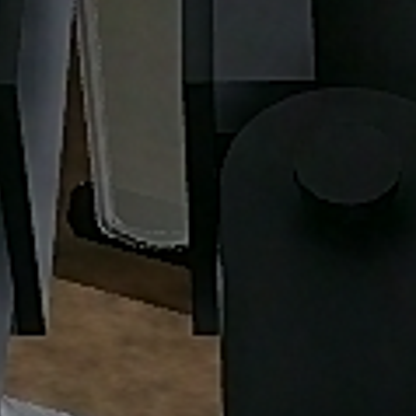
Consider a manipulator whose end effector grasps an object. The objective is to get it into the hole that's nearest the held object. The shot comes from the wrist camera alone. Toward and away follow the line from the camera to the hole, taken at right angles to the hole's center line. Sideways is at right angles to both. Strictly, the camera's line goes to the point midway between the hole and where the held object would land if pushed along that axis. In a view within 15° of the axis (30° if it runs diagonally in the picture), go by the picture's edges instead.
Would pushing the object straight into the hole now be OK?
No. Swing the object's back end 15° right and 14° farther from the camera, pivoting on its leading end. Roll it 5° clockwise, as seen from its back end. Move the object 2 mm left and 3 mm farther from the camera. Then push it straight in.
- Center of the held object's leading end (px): (163, 244)
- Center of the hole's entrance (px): (152, 227)
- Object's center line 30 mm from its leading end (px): (151, 65)
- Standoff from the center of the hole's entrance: 3 mm
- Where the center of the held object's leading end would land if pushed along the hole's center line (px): (154, 260)
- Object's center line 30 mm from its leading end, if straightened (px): (282, 41)
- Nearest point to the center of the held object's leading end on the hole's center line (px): (161, 210)
